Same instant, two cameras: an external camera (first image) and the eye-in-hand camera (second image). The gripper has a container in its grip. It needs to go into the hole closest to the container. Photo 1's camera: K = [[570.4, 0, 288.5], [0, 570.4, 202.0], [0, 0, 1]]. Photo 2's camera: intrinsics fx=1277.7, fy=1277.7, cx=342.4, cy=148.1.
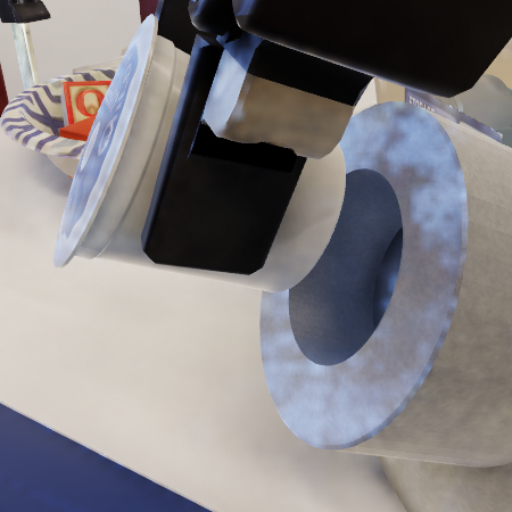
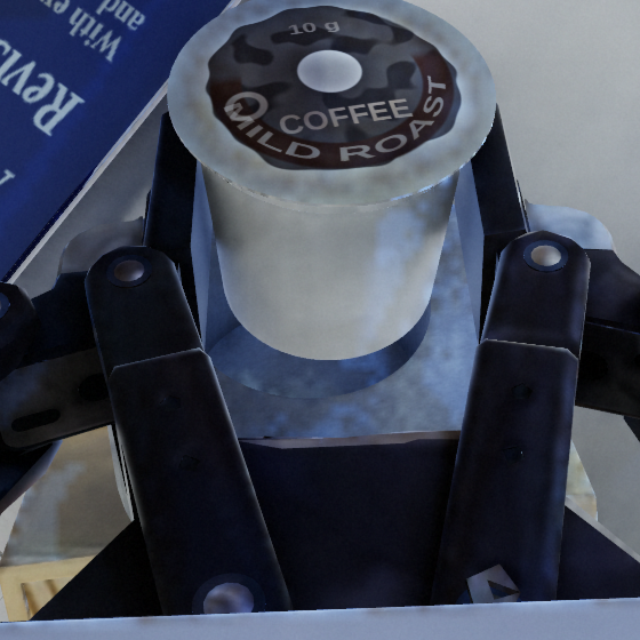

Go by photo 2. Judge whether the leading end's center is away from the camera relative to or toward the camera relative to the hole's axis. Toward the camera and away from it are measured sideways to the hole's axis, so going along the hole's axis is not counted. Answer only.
toward
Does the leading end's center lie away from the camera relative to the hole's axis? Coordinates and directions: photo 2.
no
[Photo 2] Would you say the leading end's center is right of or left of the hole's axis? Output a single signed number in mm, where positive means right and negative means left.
3.5
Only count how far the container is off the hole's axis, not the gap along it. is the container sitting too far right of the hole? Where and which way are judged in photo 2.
yes
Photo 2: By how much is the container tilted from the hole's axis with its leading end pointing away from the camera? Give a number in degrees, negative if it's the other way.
3
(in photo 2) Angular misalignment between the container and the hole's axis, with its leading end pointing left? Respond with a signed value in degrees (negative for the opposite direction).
0
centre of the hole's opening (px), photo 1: (337, 263)
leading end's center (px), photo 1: (297, 213)
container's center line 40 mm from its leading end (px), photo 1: (127, 148)
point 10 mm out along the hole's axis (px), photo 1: (301, 253)
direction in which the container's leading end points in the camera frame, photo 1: [0.84, 0.32, 0.44]
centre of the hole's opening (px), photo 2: (308, 299)
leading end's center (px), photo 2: (327, 278)
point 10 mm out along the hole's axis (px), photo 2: (308, 262)
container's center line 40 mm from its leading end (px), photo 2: (331, 111)
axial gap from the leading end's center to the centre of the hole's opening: 14.1 mm
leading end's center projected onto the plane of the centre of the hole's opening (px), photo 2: (326, 331)
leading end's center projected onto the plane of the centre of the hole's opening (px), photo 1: (349, 229)
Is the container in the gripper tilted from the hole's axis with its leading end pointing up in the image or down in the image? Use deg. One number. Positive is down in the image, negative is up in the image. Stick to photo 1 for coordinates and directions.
3
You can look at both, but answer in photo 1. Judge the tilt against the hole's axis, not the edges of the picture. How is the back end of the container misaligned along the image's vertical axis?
Tilted up
